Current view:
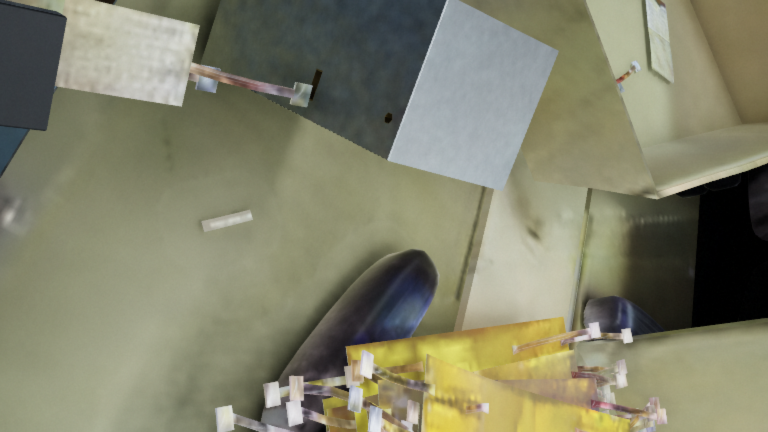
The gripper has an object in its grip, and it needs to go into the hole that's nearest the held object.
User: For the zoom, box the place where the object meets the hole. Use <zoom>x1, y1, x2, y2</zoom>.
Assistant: <zoom>220, 40, 340, 160</zoom>
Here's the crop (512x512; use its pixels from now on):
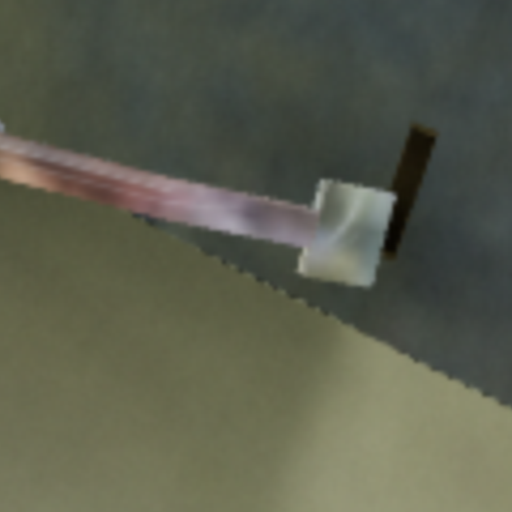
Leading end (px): (380, 240)
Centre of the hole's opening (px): (403, 192)
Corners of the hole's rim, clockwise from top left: (412, 127), (435, 137), (394, 256), (371, 245)
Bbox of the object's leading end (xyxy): [364, 192, 397, 288]
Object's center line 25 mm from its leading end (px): (89, 179)
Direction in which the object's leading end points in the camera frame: [0.74, 0.07, 0.67]
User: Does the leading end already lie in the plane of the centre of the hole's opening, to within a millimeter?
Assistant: Yes
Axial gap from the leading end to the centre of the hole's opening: 0.9 mm
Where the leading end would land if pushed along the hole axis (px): (389, 243)
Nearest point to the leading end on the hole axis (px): (394, 189)
